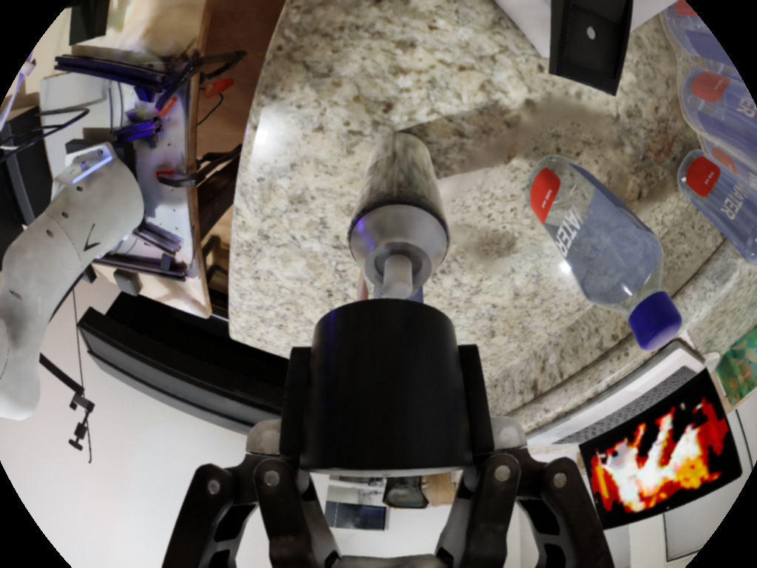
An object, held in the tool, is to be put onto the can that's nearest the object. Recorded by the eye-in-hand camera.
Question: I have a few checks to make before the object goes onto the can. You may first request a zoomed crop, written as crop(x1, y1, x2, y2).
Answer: crop(310, 230, 550, 470)
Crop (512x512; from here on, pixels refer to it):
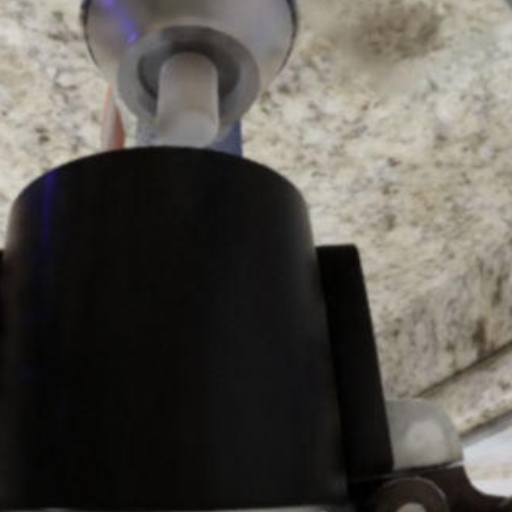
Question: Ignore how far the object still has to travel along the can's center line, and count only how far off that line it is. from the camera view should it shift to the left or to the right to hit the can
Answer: to the right
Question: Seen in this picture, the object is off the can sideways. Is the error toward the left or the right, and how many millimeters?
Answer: Toward the left, 4.2 mm
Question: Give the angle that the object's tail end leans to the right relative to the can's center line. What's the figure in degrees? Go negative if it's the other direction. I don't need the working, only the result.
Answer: 4
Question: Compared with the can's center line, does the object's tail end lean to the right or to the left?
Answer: right
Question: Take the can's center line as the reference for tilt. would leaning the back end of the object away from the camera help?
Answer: no
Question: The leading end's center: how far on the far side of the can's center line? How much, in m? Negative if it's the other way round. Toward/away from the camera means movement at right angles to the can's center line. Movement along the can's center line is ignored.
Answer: 0.0030
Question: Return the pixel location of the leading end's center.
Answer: [159, 236]
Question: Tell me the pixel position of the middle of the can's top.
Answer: [187, 132]
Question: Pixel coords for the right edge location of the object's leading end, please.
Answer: [306, 232]
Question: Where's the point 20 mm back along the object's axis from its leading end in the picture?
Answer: [161, 347]
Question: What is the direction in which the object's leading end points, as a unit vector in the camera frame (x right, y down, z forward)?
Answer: [-0.01, -0.76, 0.65]
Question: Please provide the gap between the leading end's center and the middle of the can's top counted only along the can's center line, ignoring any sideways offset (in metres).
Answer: 0.0222 m
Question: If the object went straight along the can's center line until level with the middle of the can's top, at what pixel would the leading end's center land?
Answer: [165, 142]
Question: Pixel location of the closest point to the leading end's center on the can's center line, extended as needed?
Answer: [184, 227]
